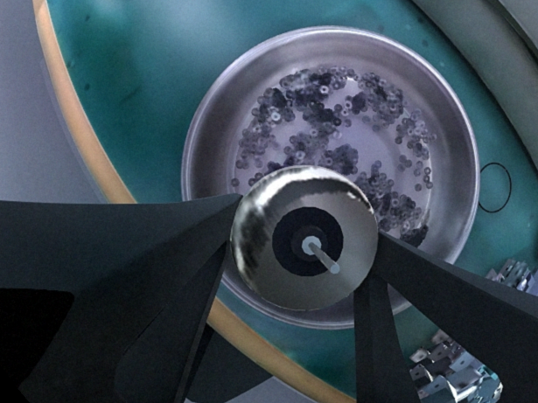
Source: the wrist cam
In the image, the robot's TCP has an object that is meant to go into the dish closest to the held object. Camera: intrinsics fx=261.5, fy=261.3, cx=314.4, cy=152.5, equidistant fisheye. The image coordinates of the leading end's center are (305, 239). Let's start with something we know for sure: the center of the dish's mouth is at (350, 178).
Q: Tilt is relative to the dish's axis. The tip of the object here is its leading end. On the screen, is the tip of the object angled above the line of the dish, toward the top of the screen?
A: No

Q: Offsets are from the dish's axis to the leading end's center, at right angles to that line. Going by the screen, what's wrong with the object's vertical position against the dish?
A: It's low

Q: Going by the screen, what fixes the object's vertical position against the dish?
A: Bring it higher

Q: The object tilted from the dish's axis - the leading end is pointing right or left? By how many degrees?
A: Left, 4°
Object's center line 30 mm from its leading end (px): (332, 266)
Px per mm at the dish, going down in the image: 2.6
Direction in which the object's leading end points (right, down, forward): [-0.18, 0.18, 0.97]

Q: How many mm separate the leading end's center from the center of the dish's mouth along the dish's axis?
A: Hard to tell when looking along the axis: probably 23 to 34 mm. A look from the side would settle it.
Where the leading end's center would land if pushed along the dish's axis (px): (299, 220)
